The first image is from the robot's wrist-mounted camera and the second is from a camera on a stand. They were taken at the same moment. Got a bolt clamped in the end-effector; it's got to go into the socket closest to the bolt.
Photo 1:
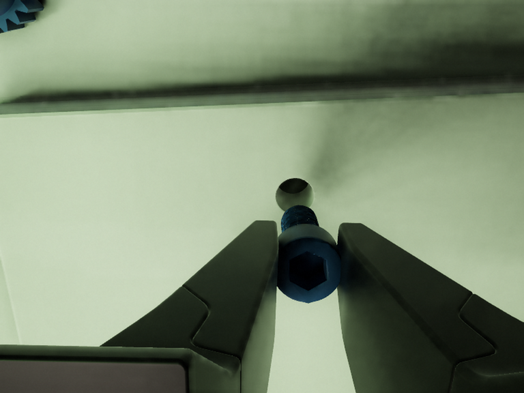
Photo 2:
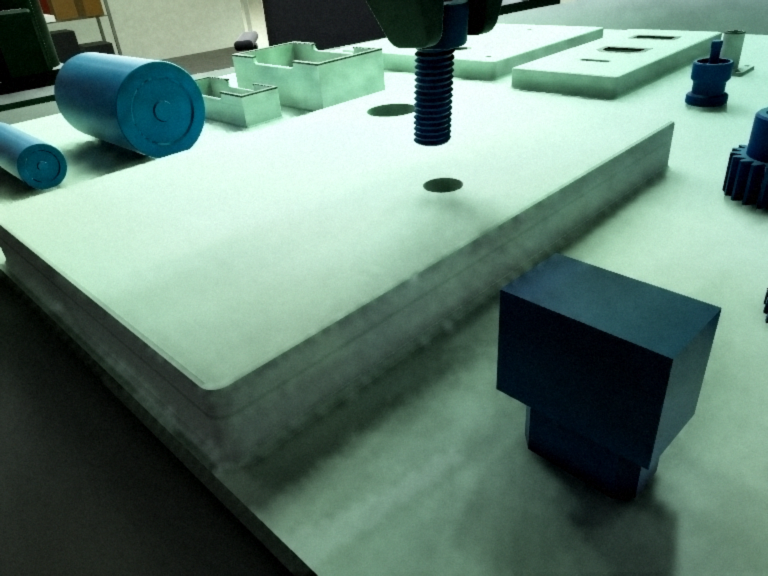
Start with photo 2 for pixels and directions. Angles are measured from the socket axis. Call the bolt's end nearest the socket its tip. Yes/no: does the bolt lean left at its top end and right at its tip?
no
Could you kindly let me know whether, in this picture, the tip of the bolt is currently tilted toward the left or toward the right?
The tip is tilted toward the left.
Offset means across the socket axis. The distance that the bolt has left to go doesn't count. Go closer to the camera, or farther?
Closer.
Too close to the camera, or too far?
Too far.
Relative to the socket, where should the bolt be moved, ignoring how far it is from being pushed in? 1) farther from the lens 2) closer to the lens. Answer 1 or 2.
2
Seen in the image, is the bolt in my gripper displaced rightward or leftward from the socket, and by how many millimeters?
Leftward, 2.1 mm
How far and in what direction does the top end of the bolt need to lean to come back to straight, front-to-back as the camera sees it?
3.4° away from the camera
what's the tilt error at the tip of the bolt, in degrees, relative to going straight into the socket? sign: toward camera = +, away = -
-3.4°
